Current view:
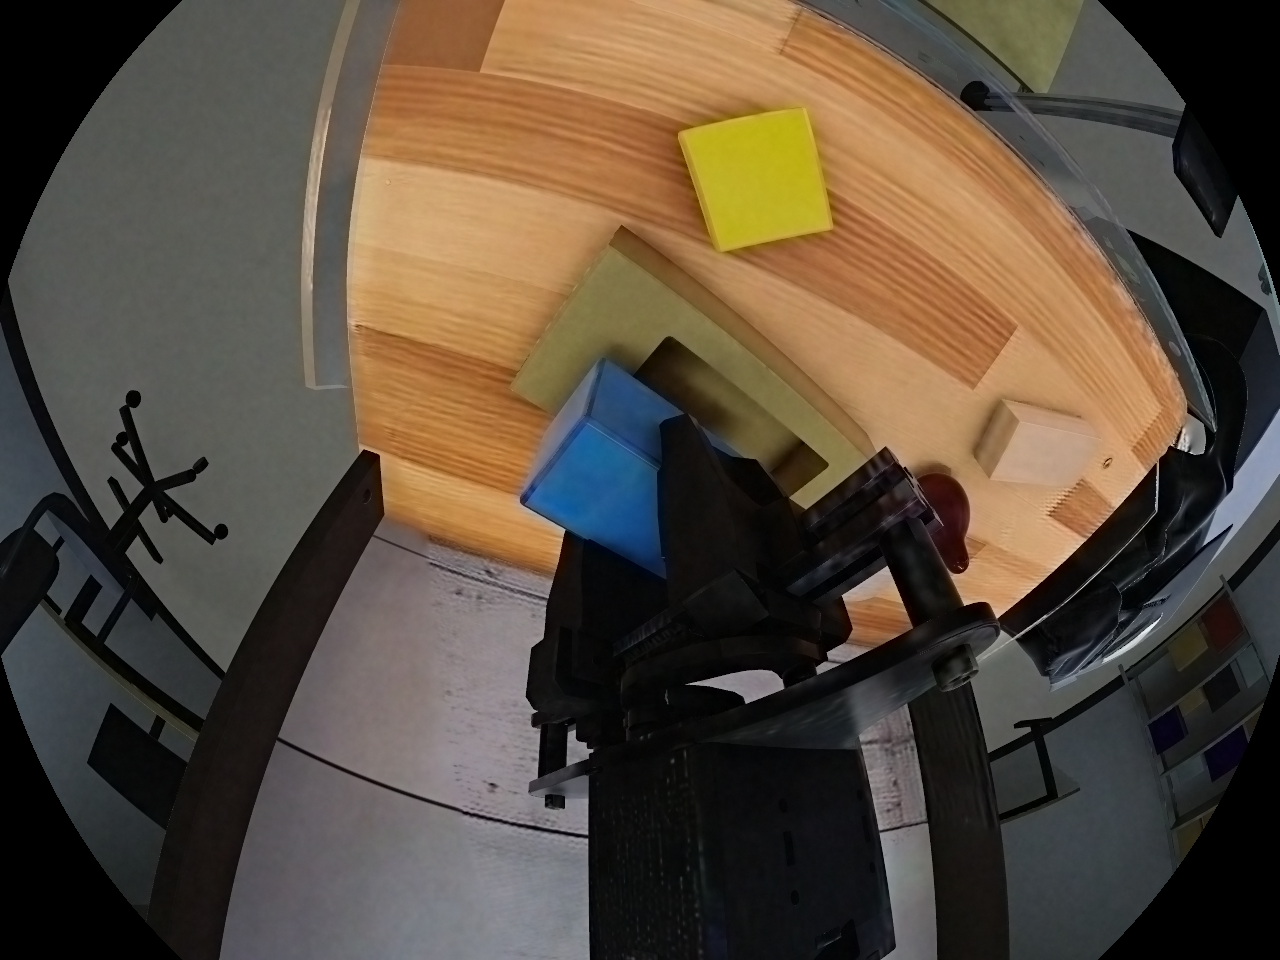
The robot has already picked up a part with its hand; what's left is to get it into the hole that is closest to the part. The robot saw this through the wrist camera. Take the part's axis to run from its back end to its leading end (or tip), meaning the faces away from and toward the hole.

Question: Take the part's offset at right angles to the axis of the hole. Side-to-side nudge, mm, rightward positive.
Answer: 15.6 mm
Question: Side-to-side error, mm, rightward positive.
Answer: -15.6 mm
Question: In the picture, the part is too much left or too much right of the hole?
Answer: Too much left
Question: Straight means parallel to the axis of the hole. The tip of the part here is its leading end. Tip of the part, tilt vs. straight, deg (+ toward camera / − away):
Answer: -2°
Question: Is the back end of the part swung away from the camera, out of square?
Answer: No
